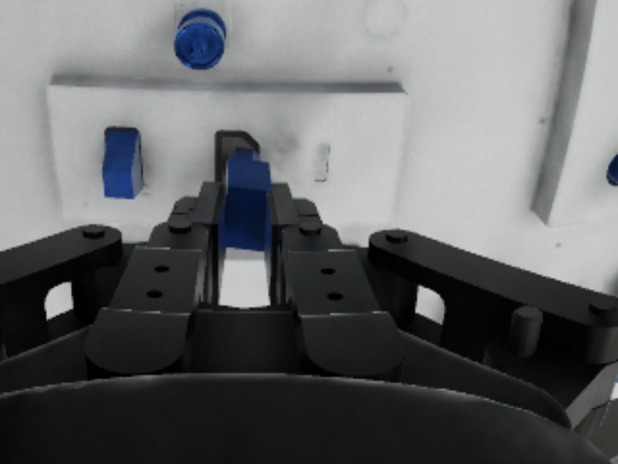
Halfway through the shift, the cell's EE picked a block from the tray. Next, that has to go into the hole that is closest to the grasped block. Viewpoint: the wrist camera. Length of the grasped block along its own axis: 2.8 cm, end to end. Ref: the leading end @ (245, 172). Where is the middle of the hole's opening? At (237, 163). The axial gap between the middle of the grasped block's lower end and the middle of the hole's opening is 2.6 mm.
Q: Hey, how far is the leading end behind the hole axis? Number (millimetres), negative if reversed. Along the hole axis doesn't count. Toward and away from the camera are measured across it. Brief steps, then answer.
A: Leading end at (245, 172), hole at (237, 163)
Gap along the axis ≈ 2.6 mm
Pushed straight in, it lands at (245, 168)
Its miss has a component of 5.3 px away from the viewer
Scale that way ≈ 2.66 px/mm
Offset = 5.3 / 2.66 = 2.0 mm
So: 2.0
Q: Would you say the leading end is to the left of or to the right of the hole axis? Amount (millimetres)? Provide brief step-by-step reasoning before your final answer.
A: Leading end at (245, 172), hole at (237, 163)
Gap along the axis ≈ 2.6 mm
Pushed straight in, it lands at (245, 168)
Its miss has a component of 7.9 px to the right
Scale that way ≈ 3.08 px/mm
Offset = 7.9 / 3.08 = 2.6 mm
So: right, 2.6 mm
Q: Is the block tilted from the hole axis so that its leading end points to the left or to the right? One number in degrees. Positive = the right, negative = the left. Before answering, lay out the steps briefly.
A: Leading end at (245, 172)
20 mm back along its center line: (245, 205)
If it were straight, that would be at (246, 205)
The difference has a component of 1.7 px to the left
At about 3.46 px/mm, that's 1.7 / 3.46 = 0.5 mm
Its rear end leans asin(0.5 / 20) = 1° that way, so its leading end points to the right
So: 1
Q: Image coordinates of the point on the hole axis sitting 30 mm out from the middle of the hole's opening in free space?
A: (237, 214)
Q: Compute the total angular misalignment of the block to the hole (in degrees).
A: 1 degree
